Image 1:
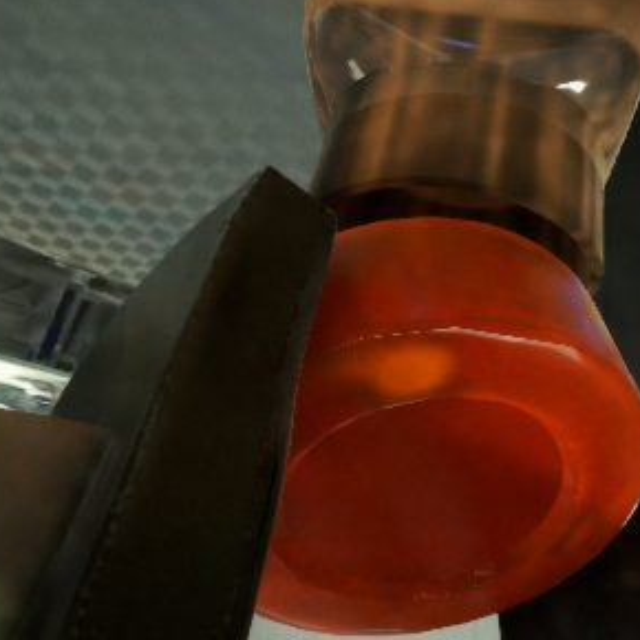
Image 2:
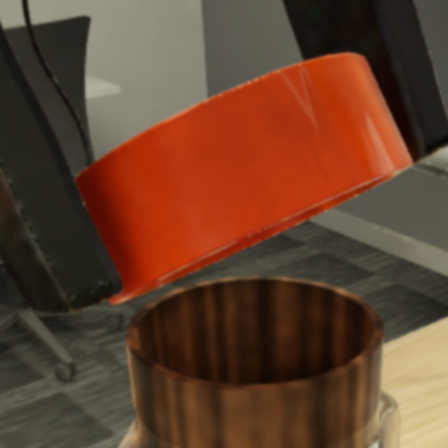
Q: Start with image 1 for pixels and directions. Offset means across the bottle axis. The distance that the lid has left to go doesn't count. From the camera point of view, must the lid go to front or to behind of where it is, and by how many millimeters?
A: To front, 2.0 mm

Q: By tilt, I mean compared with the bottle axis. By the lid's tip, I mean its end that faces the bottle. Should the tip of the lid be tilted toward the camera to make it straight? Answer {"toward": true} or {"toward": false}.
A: {"toward": true}

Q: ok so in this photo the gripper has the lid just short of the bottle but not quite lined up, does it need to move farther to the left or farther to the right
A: farther to the right

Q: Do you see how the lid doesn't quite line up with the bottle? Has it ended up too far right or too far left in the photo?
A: It's ended up too far left.

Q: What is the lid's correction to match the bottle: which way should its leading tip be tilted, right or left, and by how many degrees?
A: Right, 12.8 degrees
